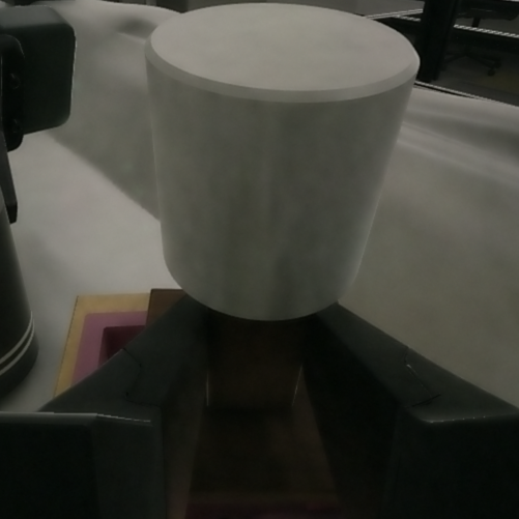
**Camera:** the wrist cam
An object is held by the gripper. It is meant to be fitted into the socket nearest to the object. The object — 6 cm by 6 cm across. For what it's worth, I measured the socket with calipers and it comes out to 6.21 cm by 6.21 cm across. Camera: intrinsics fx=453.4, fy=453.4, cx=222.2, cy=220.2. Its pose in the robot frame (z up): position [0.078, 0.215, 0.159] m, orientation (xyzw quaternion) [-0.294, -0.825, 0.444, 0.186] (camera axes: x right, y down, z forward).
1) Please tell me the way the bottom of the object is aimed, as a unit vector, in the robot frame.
[-0.10, -0.08, -0.99]

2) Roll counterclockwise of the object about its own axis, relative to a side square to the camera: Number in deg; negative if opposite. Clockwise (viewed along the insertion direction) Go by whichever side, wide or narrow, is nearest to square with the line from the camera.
8

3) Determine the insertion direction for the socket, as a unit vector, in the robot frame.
[0.00, 0.00, -1.00]

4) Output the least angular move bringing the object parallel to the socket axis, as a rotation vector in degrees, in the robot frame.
[4, -6, 0]

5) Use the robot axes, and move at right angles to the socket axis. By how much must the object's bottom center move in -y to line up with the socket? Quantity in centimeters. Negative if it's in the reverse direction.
0.7

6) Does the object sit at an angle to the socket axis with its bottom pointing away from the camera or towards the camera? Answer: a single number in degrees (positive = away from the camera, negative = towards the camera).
7

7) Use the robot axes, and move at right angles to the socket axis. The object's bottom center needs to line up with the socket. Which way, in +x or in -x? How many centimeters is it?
1.0 cm +x

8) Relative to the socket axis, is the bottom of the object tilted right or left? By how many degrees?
1° right

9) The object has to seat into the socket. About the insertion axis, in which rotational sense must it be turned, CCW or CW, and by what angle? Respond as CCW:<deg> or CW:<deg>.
CCW:6

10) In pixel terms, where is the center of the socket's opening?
(202, 401)

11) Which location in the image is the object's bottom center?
(246, 386)

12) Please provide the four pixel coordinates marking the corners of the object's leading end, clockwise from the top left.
(152, 302), (332, 304), (381, 505), (122, 504)

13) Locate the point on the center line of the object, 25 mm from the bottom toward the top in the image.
(251, 331)

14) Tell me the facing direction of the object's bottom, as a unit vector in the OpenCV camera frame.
[-0.02, 0.77, 0.64]

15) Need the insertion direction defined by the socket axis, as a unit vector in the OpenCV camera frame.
[-0.05, 0.84, 0.54]

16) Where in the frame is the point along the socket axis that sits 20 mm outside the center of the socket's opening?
(203, 353)

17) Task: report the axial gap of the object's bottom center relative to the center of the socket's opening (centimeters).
0.6

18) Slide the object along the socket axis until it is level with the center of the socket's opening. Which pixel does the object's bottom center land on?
(245, 399)

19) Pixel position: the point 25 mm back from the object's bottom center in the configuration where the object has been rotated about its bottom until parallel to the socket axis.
(254, 322)
